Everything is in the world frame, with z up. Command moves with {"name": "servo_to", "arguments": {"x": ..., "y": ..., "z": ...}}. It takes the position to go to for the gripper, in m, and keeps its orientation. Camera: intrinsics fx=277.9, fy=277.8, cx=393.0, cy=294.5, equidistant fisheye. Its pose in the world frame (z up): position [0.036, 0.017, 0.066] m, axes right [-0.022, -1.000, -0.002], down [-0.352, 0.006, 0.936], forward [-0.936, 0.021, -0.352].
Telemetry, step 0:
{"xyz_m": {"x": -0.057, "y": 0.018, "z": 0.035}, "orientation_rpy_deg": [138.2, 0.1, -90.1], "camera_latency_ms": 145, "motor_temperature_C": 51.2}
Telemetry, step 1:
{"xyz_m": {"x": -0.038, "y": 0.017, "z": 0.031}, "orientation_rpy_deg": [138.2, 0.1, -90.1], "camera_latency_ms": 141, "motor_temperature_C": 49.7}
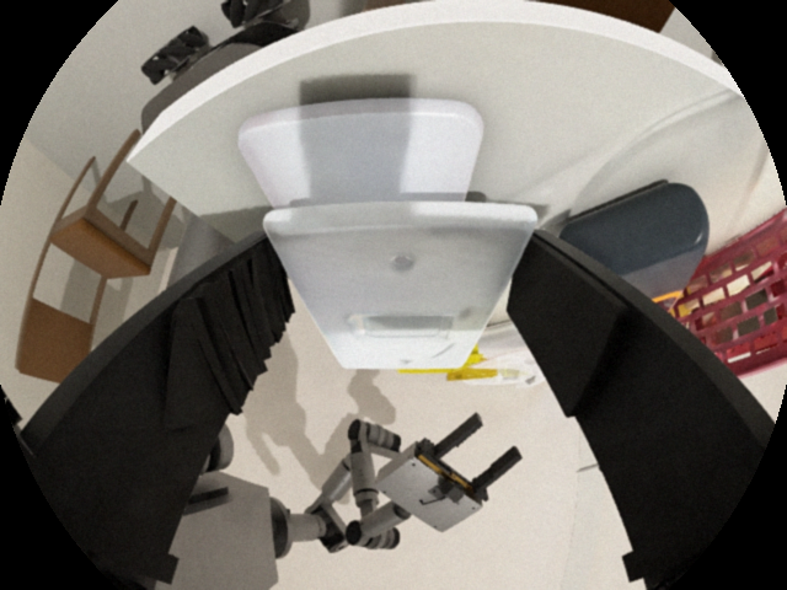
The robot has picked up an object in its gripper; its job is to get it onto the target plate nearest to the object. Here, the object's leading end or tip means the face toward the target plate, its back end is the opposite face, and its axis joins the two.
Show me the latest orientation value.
[138.2, 0.1, -90.1]
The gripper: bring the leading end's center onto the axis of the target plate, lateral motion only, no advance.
{"name": "servo_to", "arguments": {"x": -0.027, "y": 0.029, "z": 0.031}}
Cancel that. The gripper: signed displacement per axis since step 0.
{"x": 0.019, "y": -0.001, "z": -0.004}
